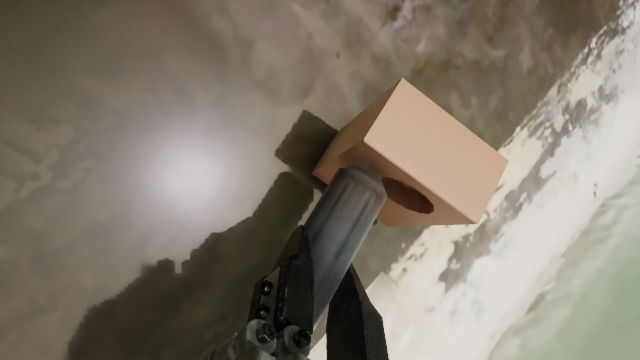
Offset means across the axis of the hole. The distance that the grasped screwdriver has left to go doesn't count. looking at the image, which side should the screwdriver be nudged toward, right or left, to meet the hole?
right

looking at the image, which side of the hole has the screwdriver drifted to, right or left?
left

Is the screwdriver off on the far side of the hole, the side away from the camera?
No
